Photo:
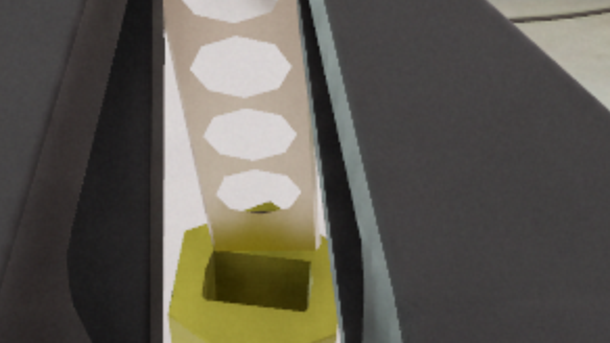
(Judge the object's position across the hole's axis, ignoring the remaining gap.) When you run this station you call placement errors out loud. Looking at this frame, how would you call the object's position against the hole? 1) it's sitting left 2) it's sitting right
2
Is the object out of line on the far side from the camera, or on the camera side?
On the far side from the camera, 3.5 mm.
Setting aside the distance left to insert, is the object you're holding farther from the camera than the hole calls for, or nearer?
Farther
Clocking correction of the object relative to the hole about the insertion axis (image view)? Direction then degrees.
CW 6 deg
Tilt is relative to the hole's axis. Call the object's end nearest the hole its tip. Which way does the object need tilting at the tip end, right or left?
Left
